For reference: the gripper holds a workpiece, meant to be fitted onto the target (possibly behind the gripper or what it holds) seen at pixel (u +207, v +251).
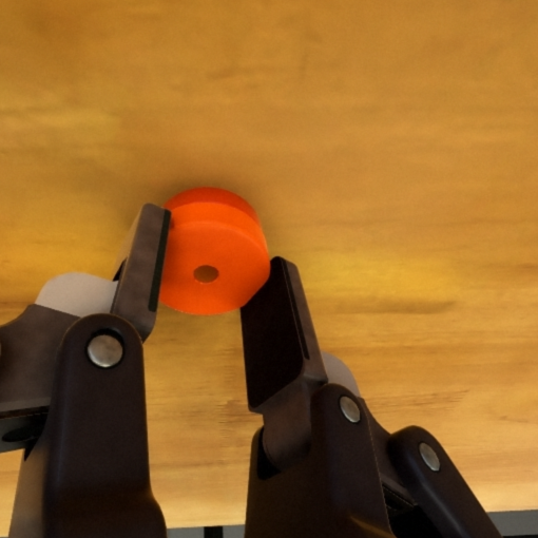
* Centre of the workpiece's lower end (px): [205, 252]
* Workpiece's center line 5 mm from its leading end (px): [205, 263]
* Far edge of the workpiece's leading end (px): [205, 293]
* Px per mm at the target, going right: 3.2
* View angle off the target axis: 38°
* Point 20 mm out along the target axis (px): [207, 297]
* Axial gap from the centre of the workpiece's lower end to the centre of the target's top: 4 mm
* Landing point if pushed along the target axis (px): [206, 243]
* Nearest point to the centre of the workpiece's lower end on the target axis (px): [207, 260]
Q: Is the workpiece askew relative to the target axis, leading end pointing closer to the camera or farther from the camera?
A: Closer
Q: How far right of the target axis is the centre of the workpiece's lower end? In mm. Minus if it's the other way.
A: 0
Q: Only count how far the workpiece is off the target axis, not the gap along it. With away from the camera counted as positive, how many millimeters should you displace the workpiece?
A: 3 mm
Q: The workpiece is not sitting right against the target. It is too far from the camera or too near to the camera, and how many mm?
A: Too near to the camera, by 3 mm.
